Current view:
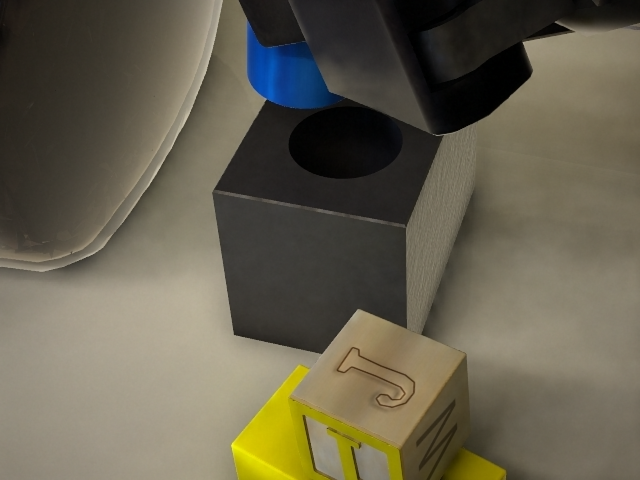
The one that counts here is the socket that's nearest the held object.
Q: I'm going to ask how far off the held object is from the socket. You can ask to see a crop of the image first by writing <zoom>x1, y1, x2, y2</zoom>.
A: <zoom>150, 0, 490, 340</zoom>
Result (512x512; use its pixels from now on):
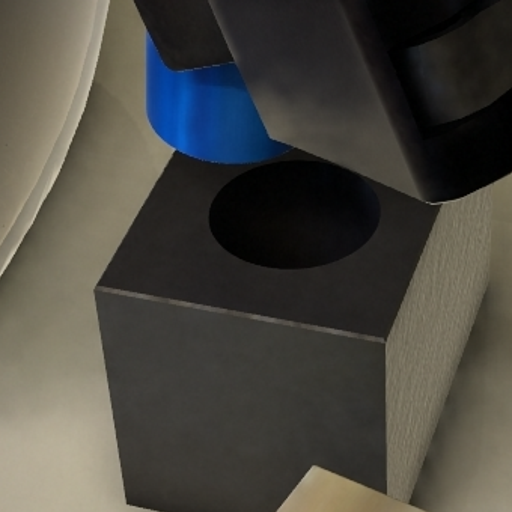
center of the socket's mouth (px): (294, 213)
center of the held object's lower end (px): (230, 111)
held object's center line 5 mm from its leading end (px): (231, 88)
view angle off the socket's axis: 51°
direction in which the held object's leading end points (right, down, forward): [-0.04, 0.70, 0.72]
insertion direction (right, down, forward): [0.05, 0.72, 0.69]
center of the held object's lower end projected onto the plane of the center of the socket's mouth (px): (238, 207)

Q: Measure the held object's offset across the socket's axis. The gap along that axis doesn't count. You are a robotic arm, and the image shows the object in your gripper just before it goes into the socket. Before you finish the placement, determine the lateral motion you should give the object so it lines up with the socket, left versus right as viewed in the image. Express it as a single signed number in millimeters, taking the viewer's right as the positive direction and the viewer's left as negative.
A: +10.0 mm

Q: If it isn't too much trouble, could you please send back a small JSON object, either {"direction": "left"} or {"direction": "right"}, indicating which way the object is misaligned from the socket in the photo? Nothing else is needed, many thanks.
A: {"direction": "left"}

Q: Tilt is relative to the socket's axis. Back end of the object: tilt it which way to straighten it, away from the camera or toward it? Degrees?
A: Away from the camera, 2°

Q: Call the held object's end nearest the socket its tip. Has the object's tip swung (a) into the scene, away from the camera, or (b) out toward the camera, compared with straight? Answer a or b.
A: a

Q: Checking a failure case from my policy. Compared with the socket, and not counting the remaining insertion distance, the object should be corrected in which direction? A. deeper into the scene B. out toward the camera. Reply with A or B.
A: B

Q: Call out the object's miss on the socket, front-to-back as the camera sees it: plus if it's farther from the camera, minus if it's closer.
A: +2.7 mm
